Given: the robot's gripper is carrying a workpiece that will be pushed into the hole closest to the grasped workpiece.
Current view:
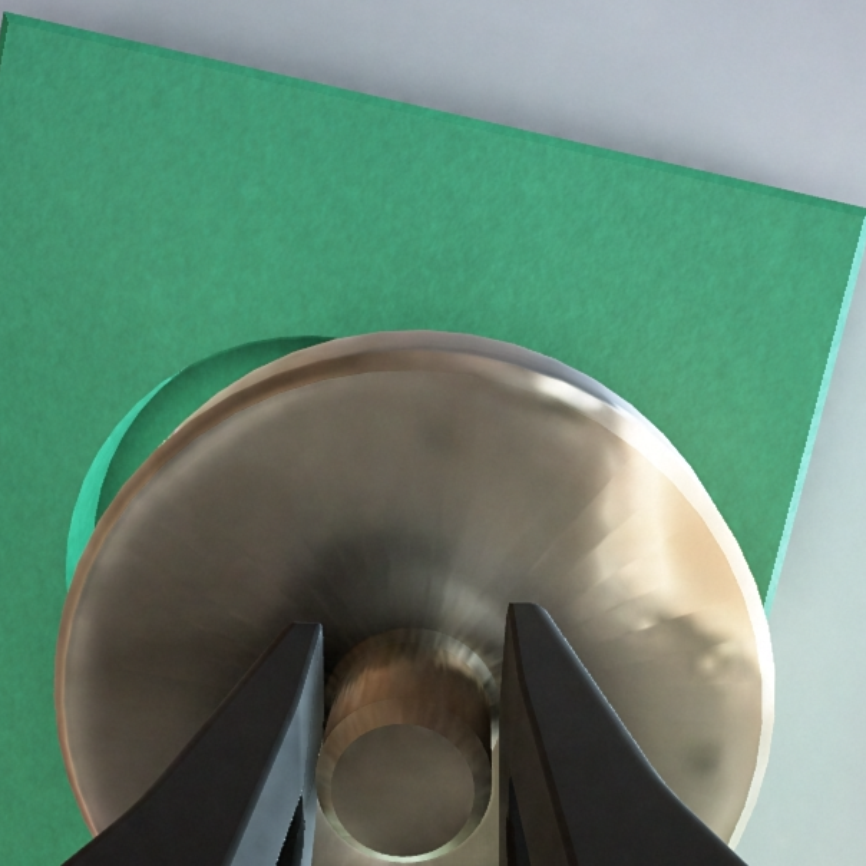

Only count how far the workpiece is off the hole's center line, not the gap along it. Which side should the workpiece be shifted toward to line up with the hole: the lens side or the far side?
the far side
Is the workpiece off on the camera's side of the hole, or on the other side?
the camera's side
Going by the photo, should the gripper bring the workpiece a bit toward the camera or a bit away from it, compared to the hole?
A bit away from the camera, 11.3 mm.
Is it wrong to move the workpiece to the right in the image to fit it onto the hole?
Yes
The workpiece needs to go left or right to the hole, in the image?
Left
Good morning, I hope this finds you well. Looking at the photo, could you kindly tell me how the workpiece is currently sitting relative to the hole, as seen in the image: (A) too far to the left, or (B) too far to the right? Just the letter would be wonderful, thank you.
B
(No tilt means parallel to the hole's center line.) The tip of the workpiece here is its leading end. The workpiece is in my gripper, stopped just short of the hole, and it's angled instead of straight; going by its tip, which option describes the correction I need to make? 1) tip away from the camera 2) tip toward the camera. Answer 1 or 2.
1
